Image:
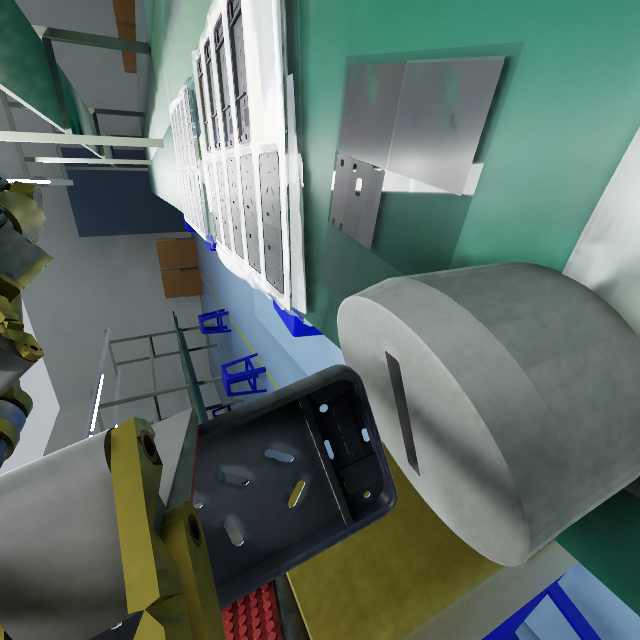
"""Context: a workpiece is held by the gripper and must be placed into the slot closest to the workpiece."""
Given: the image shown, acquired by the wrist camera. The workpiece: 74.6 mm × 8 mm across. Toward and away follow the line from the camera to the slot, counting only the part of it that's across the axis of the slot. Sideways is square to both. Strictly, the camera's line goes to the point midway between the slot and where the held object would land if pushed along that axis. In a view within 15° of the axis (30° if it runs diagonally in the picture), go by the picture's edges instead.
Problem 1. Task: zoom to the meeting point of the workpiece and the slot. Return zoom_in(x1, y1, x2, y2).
zoom_in(140, 250, 440, 550)
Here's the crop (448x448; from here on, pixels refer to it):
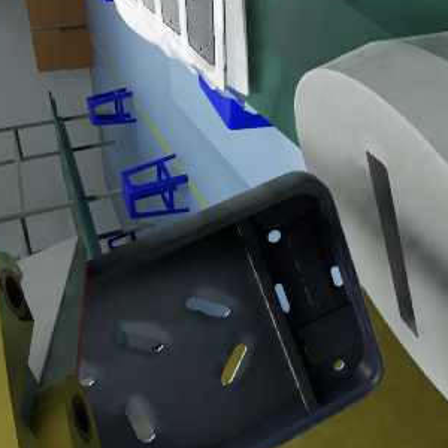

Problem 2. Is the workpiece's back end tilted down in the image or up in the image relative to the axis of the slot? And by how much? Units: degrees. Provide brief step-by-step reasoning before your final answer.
Leading end at (354, 276)
50 mm back along its center line: (194, 358)
If it were straight, that would be at (199, 369)
The difference has a component of 12.4 px up in the image
At about 3.99 px/mm, that's 12.4 / 3.99 = 3.1 mm
Its back end leans asin(3.1 / 50) = 4° that way, so its leading end points down in the image
So: 4 degrees up

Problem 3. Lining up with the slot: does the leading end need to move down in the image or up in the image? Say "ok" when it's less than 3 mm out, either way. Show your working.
Leading end at (354, 276), slot at (394, 254)
Gap along the axis ≈ 14.4 mm
Pushed straight in, it lands at (395, 251)
Its miss has a component of 1.7 px up in the image
Scale that way ≈ 3.58 px/mm
Offset = 1.7 / 3.58 = 0.5 mm
So: ok

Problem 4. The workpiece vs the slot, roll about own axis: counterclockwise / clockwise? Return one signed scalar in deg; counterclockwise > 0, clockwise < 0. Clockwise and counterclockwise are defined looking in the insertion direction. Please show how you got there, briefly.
Across its leading end, its midline runs from (323, 176) to (382, 364)
Matched to the slot, that would run from (338, 190) to (368, 344)
So it's rolled about 15° counterclockwise
So: 15

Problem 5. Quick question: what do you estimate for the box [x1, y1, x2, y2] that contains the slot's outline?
[365, 149, 418, 339]

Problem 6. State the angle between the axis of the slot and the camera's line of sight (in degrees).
73
